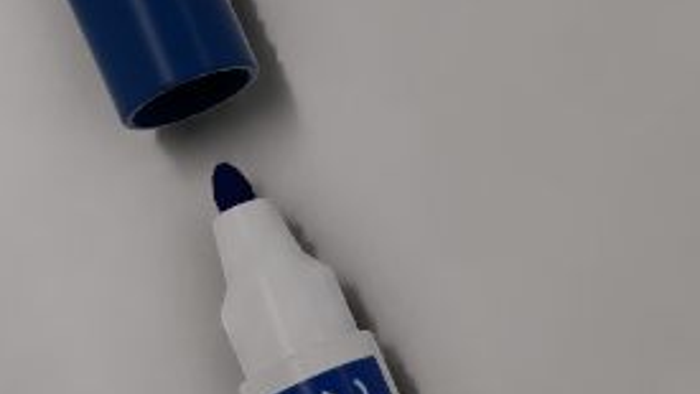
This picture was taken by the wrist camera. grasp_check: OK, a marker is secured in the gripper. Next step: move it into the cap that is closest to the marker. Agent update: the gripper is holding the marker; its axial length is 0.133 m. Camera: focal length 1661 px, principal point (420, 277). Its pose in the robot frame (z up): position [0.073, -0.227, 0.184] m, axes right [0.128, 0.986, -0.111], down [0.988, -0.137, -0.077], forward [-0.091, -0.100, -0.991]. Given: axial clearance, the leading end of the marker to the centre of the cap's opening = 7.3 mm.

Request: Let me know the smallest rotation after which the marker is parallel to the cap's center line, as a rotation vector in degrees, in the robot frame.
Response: [-1, 2, 0]
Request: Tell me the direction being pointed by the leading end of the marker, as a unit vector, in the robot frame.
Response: [-0.96, -0.29, -0.04]
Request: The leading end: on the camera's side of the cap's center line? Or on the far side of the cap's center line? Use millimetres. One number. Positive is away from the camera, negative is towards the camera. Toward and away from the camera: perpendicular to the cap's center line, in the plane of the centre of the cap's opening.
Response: 3
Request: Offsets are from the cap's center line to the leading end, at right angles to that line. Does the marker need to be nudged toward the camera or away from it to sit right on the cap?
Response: Toward it
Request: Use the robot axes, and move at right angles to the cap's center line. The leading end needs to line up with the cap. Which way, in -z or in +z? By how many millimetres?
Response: +z, 3 mm
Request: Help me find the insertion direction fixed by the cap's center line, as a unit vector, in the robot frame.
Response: [-0.96, -0.29, 0.00]
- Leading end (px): (219, 163)
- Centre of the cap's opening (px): (191, 98)
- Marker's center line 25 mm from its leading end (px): (308, 368)
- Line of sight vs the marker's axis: 75 deg
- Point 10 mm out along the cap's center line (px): (227, 180)
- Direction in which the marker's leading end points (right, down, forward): [-0.40, -0.90, 0.15]
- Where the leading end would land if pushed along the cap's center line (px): (194, 104)
